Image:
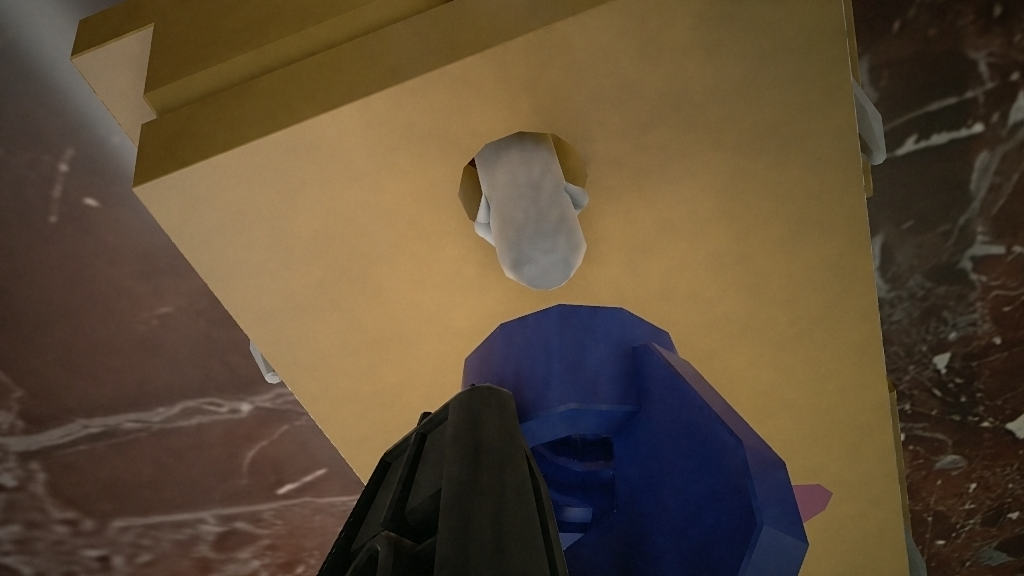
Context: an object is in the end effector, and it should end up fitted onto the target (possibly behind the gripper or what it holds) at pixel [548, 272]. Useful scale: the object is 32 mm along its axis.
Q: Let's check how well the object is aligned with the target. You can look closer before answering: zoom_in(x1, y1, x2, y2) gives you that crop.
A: zoom_in(410, 116, 870, 576)
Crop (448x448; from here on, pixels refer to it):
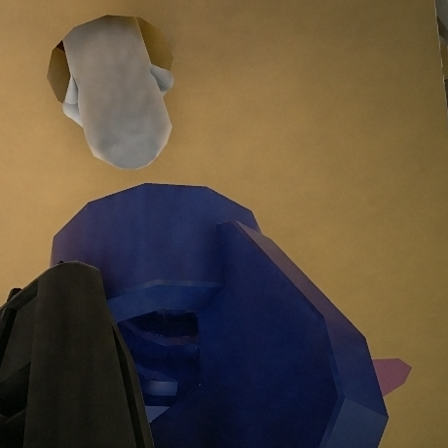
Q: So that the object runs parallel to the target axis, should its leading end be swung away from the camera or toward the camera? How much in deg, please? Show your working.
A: Leading end at [157, 258]
10 mm back along its center line: [166, 339]
If it were straight, that would be at [179, 339]
The difference has a component of 2.5 px toward the camera
At about 6.44 px/mm, that's 2.5 / 6.44 = 0.4 mm
Its back end leans asin(0.4 / 10) = 2° that way, so its leading end points away from the camera
Final answer: toward, 2°
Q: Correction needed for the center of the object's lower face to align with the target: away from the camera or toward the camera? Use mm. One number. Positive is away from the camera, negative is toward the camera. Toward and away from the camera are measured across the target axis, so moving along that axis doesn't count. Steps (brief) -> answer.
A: Leading end at [157, 258], target at [134, 152]
Gap along the axis ≈ 12.1 mm
Pushed straight on, it lands at [133, 173]
Its miss has a component of 19.9 px away from the camera
Scale that way ≈ 6.73 px/mm
Offset = 19.9 / 6.73 = 3.0 mm
Final answer: -3.0
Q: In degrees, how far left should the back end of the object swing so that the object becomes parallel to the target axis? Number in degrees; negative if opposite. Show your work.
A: Leading end at [157, 258]
10 mm back along its center line: [166, 339]
If it were straight, that would be at [179, 339]
The difference has a component of 12.7 px left
At about 10.98 px/mm, that's 12.7 / 10.98 = 1.2 mm
Its back end leans asin(1.2 / 10) = 7° that way, so its leading end points right
Final answer: -7
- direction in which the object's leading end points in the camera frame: [-0.04, -0.68, 0.73]
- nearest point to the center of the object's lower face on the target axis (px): [158, 237]
